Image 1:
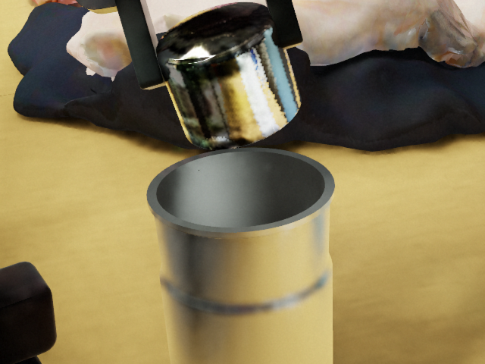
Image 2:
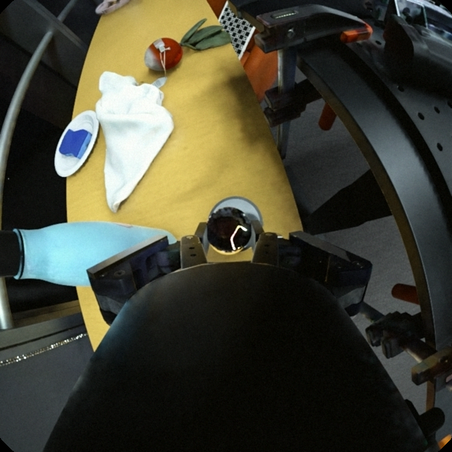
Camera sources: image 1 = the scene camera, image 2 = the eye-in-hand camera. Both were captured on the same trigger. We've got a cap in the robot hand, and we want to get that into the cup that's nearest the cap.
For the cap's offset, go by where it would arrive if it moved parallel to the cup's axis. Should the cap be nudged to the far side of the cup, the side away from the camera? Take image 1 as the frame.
No
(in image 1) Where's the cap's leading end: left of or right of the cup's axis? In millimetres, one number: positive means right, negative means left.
2
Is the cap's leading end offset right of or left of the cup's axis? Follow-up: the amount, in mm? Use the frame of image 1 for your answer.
right, 2 mm
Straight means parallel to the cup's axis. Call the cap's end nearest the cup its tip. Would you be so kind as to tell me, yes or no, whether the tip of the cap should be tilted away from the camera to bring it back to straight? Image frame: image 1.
No
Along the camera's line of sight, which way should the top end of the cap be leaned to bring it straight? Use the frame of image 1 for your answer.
Away from the camera
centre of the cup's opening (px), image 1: [240, 189]
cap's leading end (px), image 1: [243, 116]
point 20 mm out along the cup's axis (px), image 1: [236, 129]
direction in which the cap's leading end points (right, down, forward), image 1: [0.30, 0.81, 0.50]
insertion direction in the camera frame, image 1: [0.06, 0.90, 0.44]
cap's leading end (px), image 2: [228, 234]
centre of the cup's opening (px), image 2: [234, 224]
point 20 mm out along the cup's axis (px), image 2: [230, 222]
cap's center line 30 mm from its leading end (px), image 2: [229, 229]
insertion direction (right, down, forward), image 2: [0.23, 0.09, 0.97]
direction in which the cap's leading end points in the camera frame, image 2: [-0.02, 0.17, 0.99]
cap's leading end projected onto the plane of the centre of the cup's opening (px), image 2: [232, 235]
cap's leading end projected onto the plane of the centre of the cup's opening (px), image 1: [247, 172]
